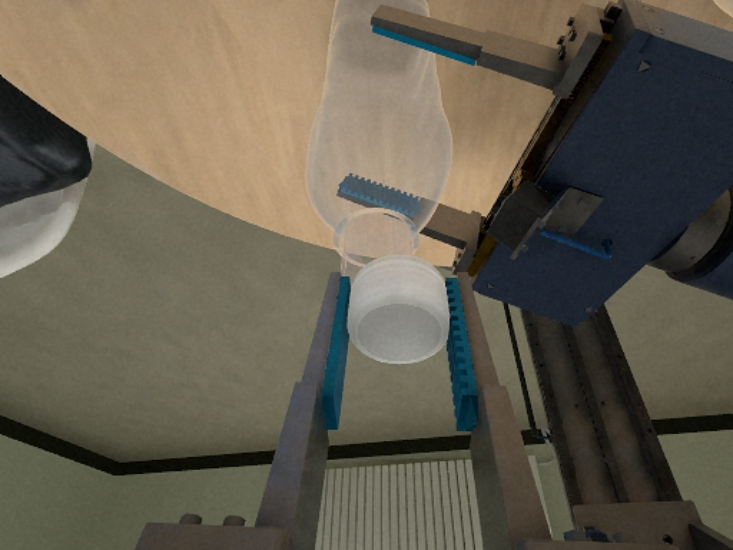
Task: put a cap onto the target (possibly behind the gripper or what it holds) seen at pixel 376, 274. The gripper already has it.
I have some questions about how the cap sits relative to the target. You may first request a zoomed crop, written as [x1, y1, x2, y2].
[340, 200, 540, 400]
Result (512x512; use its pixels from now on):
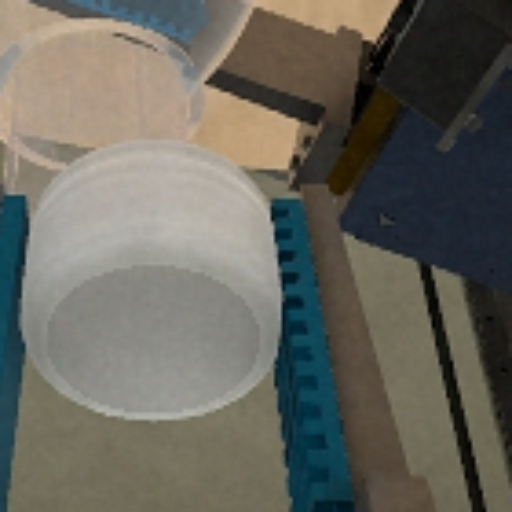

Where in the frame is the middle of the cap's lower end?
(151, 225)

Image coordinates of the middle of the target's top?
(94, 191)

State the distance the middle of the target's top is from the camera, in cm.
15.7 cm

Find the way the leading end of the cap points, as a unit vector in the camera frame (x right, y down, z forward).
[0.05, -0.63, 0.77]

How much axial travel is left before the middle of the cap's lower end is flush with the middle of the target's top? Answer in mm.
7 mm

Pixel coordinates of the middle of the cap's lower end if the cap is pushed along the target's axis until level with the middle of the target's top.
(149, 185)

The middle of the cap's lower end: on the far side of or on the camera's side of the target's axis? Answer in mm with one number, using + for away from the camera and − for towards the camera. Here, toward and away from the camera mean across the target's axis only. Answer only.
-1

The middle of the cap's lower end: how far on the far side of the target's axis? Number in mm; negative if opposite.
-1

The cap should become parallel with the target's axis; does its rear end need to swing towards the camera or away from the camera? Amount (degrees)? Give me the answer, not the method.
12° away
